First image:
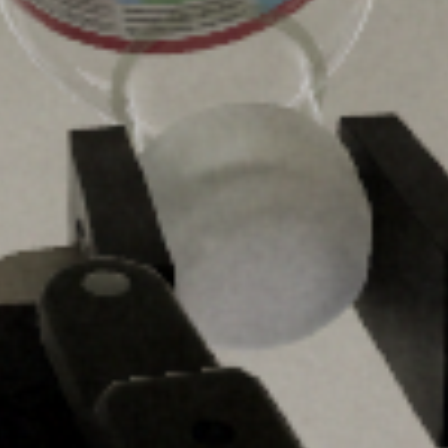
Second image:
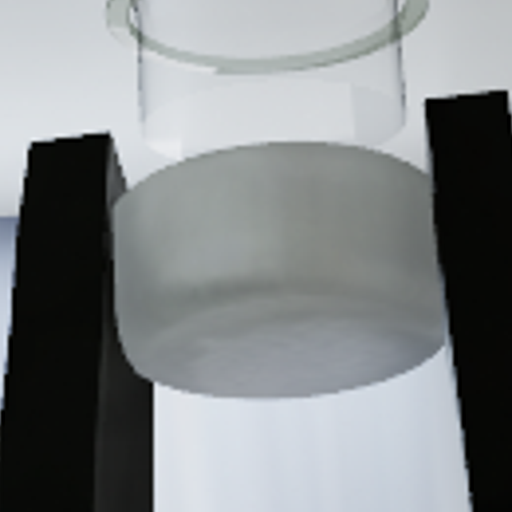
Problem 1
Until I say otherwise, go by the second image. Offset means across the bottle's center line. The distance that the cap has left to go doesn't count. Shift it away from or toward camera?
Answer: Toward
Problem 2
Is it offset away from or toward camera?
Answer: Away
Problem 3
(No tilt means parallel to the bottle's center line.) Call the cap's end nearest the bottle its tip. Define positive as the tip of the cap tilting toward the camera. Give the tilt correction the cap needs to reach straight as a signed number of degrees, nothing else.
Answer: 8
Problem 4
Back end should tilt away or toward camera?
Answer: away
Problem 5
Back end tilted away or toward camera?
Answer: toward
